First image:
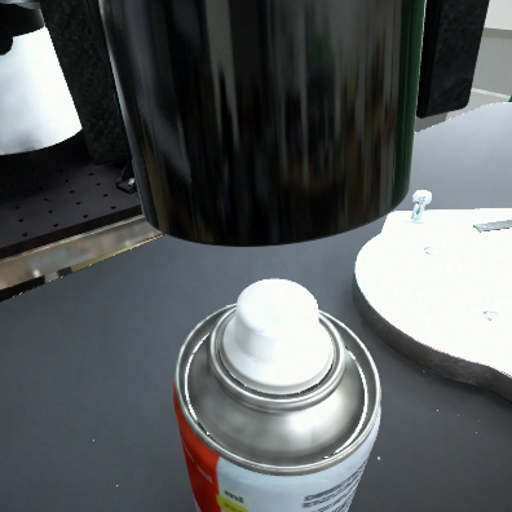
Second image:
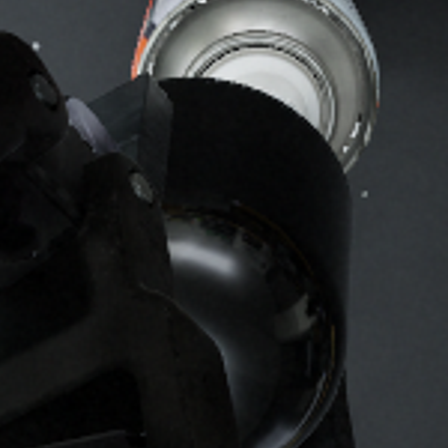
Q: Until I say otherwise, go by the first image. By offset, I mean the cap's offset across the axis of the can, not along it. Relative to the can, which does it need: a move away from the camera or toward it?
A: toward
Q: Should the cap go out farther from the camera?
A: No
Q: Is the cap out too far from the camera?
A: Yes
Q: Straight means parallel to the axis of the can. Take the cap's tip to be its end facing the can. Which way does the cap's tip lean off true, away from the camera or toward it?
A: Toward
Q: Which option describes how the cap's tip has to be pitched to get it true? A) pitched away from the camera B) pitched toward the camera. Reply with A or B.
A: A
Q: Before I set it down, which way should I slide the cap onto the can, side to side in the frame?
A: Right
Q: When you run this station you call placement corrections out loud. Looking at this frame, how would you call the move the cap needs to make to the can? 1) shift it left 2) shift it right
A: 2
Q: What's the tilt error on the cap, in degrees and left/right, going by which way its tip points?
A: 5.3° right
